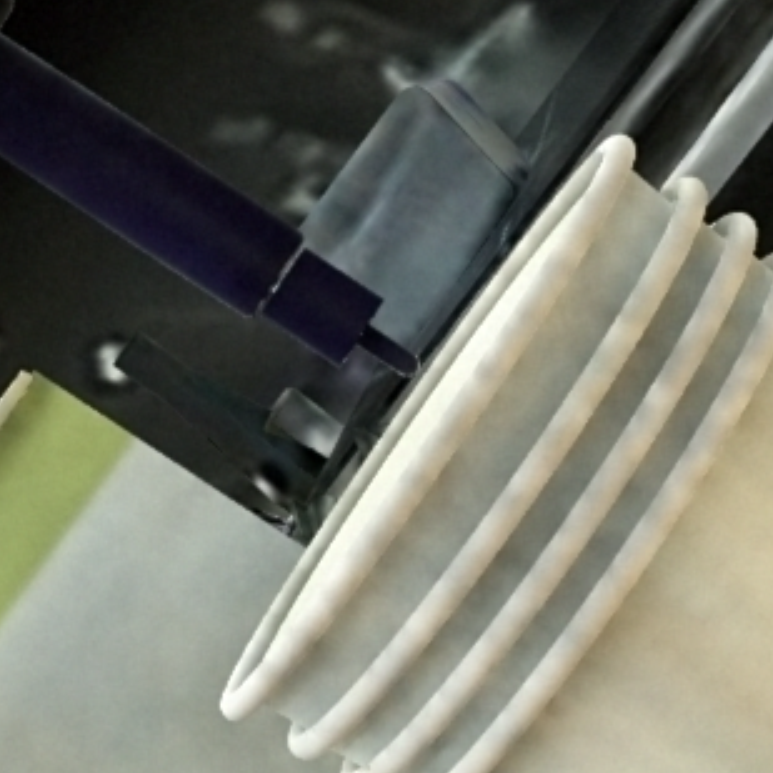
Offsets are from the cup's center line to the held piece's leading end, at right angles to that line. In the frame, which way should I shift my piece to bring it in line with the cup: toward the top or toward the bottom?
bottom

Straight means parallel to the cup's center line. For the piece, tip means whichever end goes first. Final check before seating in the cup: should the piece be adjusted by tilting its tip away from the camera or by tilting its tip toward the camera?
It should be adjusted by tilting its tip 3° away from the camera.
